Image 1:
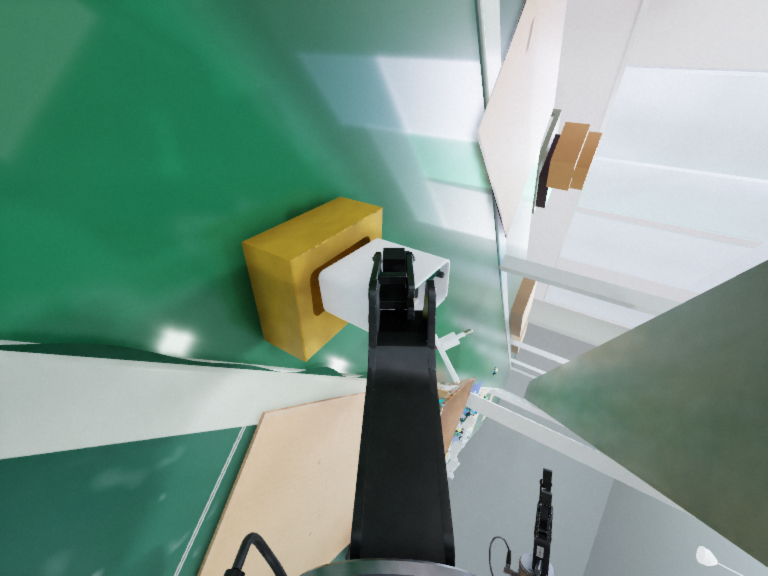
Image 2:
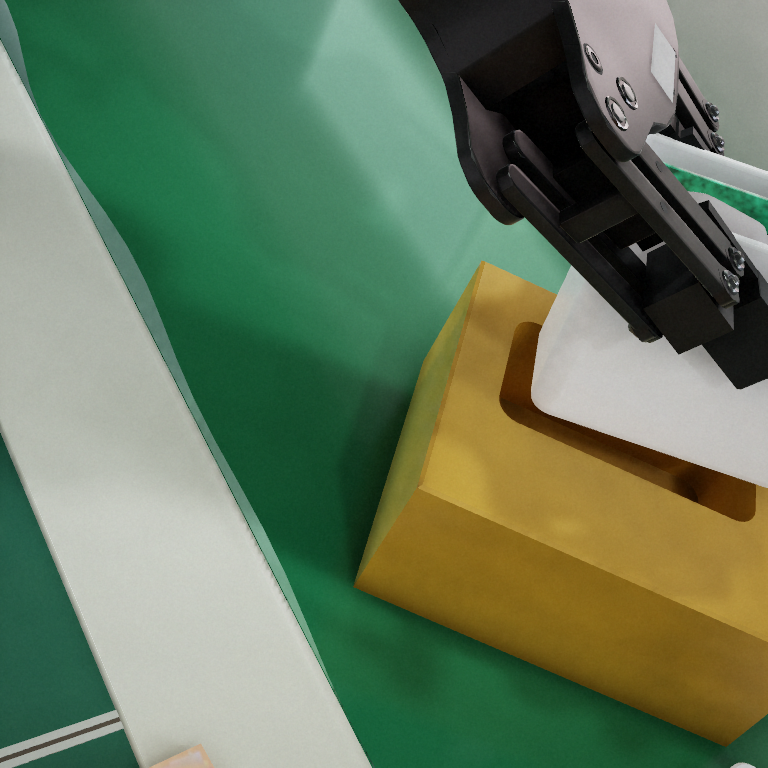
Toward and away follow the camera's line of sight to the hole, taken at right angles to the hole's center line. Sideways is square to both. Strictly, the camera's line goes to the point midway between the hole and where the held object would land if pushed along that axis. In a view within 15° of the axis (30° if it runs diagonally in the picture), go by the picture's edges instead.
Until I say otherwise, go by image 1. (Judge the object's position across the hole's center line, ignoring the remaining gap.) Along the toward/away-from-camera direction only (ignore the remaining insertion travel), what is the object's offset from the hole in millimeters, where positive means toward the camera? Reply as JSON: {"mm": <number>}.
{"mm": -2}
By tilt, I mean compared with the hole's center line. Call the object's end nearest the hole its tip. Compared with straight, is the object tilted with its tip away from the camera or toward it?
It's tilted with its tip away from the camera.
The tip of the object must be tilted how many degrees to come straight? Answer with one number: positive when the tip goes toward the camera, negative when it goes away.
+7°
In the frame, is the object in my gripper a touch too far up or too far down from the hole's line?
up
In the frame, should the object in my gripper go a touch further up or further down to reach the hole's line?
down
